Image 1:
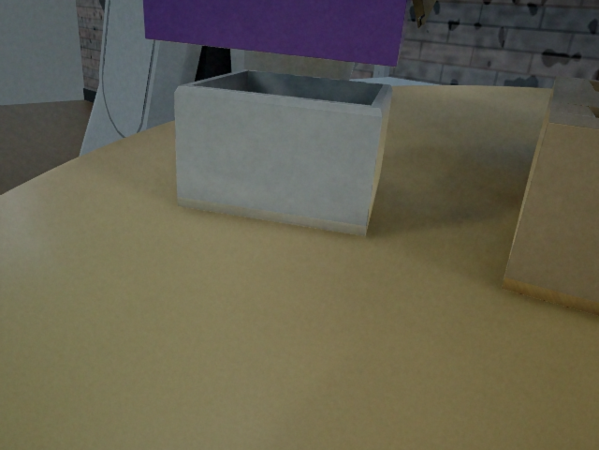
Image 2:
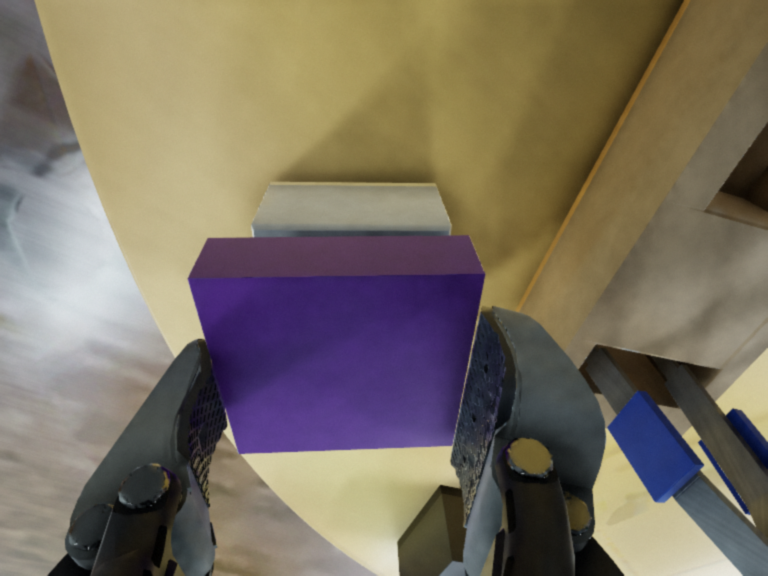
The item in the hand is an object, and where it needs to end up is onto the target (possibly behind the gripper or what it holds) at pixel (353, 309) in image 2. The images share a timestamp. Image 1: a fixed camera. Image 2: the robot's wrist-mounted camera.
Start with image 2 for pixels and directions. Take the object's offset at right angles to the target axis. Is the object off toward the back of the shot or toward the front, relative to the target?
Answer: Toward the front
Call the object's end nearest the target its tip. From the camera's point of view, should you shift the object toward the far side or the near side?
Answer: The far side
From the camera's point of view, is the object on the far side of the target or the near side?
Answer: The near side
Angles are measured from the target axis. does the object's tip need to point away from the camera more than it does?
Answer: yes
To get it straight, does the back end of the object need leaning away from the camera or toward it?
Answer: Toward the camera
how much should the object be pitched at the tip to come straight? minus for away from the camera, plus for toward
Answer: -3°
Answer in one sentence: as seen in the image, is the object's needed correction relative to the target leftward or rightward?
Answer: Its needed correction is rightward.
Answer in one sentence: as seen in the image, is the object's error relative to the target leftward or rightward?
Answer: Its error is leftward.
